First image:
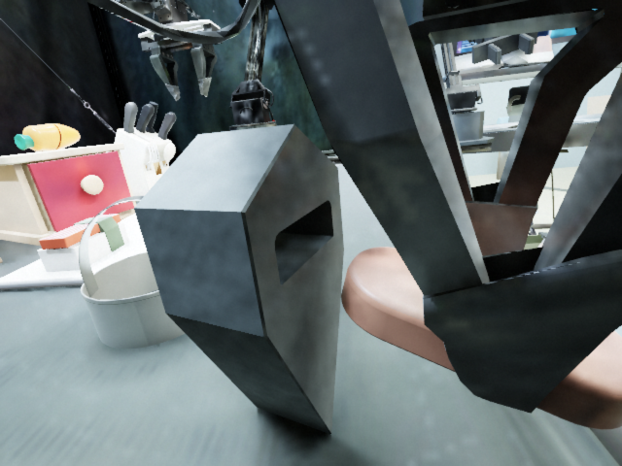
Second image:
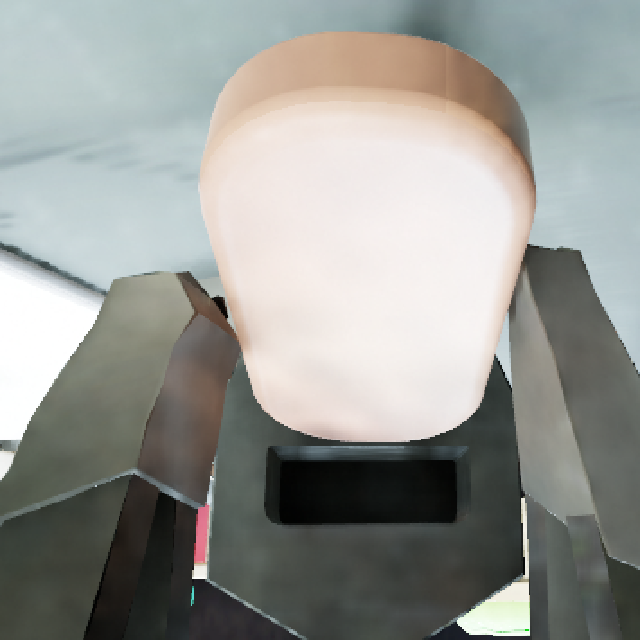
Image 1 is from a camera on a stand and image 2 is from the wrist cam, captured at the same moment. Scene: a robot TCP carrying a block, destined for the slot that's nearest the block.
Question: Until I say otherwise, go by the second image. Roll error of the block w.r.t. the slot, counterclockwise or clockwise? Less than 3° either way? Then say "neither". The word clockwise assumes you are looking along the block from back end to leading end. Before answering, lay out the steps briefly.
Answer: Across its leading end, its midline runs from x=319, y=415 to x=420, y=417
Matched to the slot, that would run from x=319, y=416 to x=420, y=416
So it's rolled about 2° clockwise
=> neither
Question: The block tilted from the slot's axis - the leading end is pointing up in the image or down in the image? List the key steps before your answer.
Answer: Leading end at x=370, y=416
50 mm back along its center line: x=370, y=205
If it were straight, that would be at x=371, y=322
The difference has a component of 124.4 px up in the image
At about 9.12 px/mm, that's 124.4 / 9.12 = 13.6 mm
Its back end leans asin(13.6 / 50) = 16° that way, so its leading end points down in the image
=> down
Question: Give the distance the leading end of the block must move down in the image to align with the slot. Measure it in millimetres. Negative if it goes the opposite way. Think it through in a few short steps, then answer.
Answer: Leading end at x=370, y=416, slot at x=369, y=484
Gap along the axis ≈ 12.0 mm
Pushed straight in, it lands at x=369, y=428
Its miss has a component of 55.6 px up in the image
Scale that way ≈ 5.6 px/mm
Offset = 55.6 / 5.6 = 9.9 mm
=> 9.9
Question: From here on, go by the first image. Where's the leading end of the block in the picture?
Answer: x=349, y=270
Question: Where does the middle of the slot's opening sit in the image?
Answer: x=309, y=236
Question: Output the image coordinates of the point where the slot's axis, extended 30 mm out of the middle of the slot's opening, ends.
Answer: x=414, y=243
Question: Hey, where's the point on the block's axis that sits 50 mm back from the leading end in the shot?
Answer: x=545, y=344
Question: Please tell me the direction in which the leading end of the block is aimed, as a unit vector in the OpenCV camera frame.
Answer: [-0.89, -0.31, 0.33]
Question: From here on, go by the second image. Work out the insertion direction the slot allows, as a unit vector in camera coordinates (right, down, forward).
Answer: [-0.08, 0.28, 0.96]
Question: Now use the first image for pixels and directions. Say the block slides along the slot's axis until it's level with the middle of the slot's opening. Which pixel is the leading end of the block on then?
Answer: x=312, y=266
